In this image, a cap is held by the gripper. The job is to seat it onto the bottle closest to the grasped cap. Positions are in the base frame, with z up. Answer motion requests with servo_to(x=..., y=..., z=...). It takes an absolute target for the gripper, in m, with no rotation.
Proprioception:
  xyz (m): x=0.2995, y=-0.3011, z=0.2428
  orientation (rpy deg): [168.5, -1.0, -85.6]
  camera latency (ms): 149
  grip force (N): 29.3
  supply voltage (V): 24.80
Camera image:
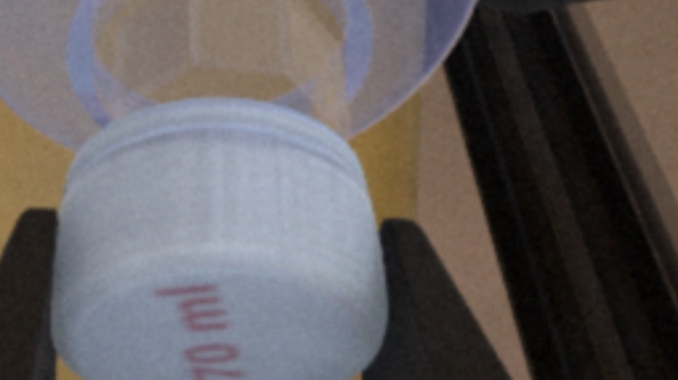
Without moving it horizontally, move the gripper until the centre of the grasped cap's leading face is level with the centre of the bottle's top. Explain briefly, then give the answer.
Now at x=0.2995, y=-0.3011, z=0.2428
Move by x=0.0000, y=0.0000, z=-0.0036
x: 0.2995 + 0.0000 = 0.2995
y: -0.3011 + 0.0000 = -0.3011
z: 0.2428 - 0.0036 = 0.2392
=> servo_to(x=0.2995, y=-0.3011, z=0.2392)
